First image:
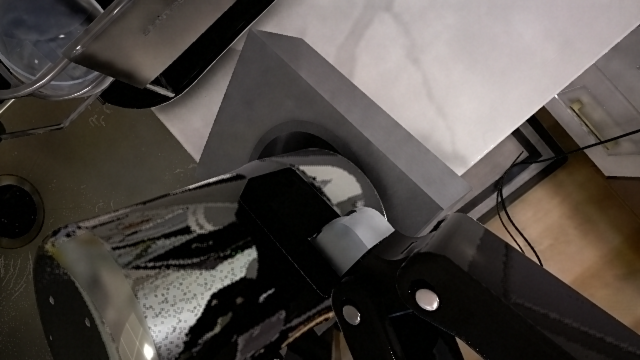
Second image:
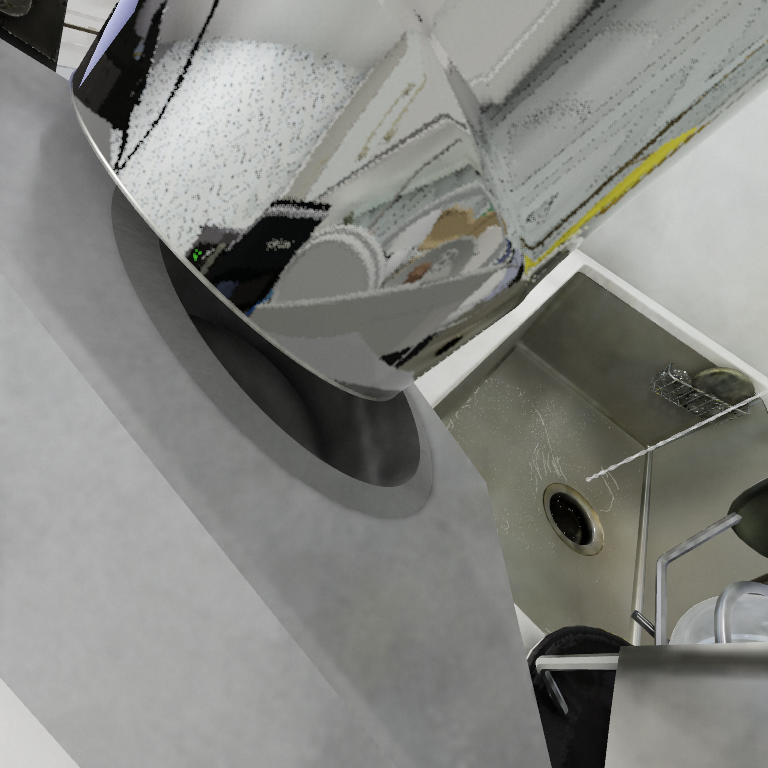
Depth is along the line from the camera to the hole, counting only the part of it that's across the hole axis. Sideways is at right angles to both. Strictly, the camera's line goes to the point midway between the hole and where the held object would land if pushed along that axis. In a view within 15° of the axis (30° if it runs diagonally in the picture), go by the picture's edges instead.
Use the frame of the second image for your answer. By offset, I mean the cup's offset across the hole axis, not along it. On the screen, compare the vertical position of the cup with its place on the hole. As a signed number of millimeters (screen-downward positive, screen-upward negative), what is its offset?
-16.5 mm
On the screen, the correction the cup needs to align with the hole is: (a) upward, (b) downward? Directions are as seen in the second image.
(b) downward
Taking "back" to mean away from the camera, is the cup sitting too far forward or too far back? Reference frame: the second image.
too far forward
